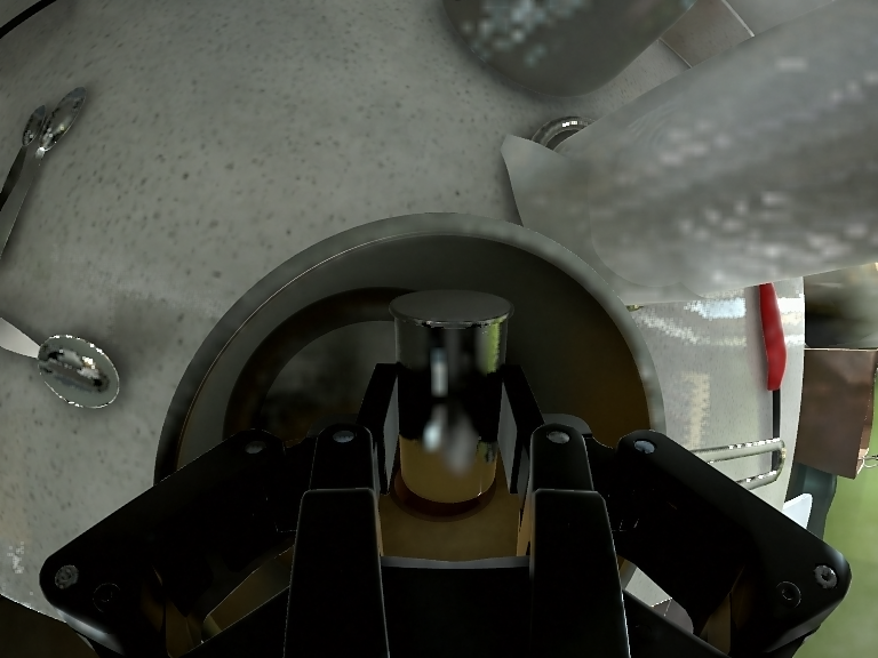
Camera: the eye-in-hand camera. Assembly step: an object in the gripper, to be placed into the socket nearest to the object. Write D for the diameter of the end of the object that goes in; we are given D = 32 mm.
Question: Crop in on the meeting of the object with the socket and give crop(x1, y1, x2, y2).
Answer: crop(290, 250, 600, 560)
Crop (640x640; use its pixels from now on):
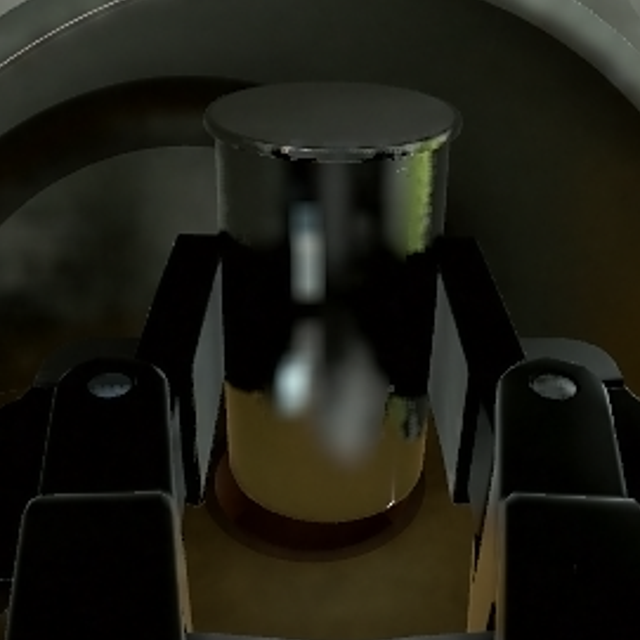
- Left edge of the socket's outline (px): (215, 475)
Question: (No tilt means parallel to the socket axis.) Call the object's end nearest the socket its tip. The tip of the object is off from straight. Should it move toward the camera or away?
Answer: away
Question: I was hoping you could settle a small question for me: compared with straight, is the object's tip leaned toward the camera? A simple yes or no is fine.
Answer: Yes
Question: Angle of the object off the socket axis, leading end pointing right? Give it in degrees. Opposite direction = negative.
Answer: 0
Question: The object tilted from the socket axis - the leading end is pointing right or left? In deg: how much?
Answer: 0 degrees
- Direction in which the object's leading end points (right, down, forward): [-0.01, 0.95, 0.32]
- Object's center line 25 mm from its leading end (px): (328, 334)
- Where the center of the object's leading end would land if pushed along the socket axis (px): (325, 475)
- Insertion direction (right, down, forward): [0.00, 0.92, 0.39]
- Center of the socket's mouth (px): (313, 477)
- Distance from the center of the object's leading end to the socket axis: 2.2 mm
